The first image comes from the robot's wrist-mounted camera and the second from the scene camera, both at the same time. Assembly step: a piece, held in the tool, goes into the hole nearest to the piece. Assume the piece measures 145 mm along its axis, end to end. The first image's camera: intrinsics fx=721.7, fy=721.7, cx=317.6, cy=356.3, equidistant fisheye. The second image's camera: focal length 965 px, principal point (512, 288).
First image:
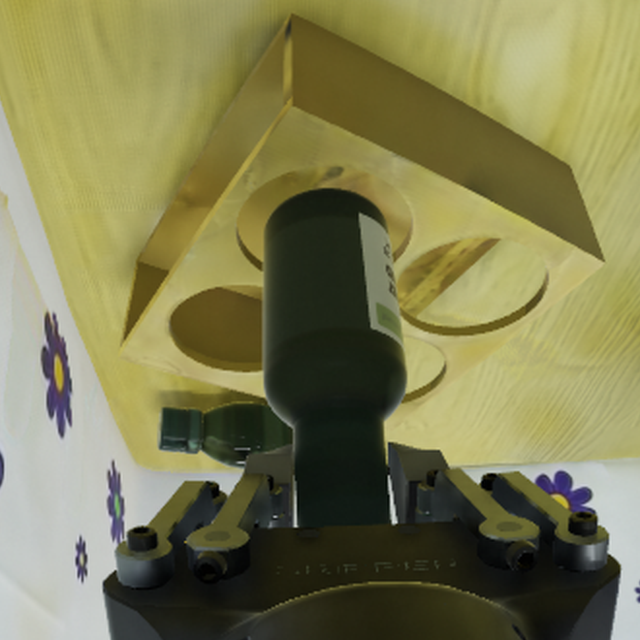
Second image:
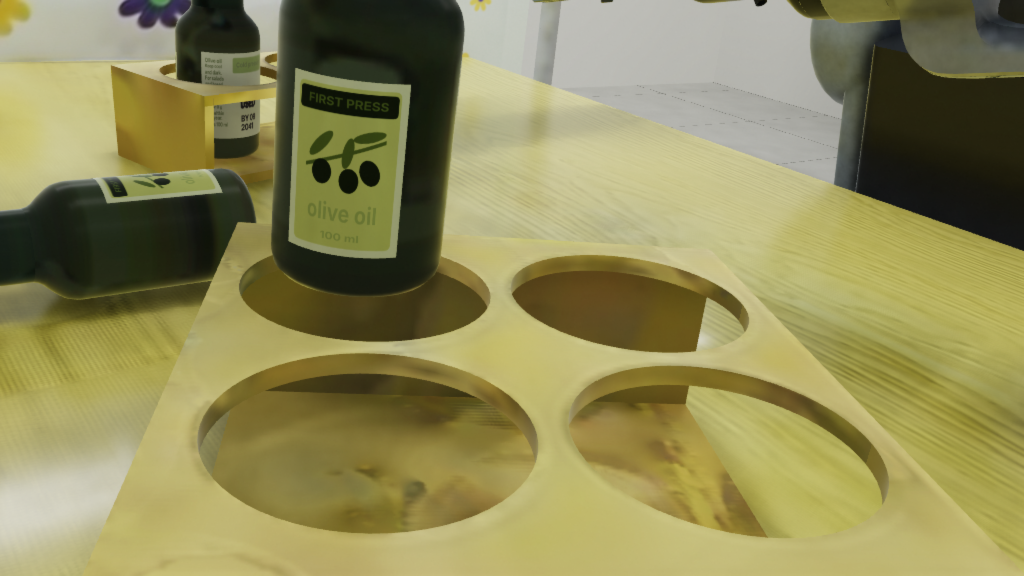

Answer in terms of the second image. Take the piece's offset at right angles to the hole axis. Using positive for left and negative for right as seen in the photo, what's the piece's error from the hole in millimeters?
+3 mm
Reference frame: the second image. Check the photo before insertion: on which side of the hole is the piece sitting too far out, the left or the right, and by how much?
The left, 3 mm
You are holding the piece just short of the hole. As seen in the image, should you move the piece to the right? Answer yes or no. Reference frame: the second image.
Yes
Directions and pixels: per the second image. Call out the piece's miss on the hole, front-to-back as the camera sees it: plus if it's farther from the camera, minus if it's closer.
+6 mm
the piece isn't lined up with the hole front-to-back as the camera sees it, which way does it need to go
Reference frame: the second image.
forward, toward the camera
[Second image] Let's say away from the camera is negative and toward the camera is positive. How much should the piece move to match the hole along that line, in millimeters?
+6 mm
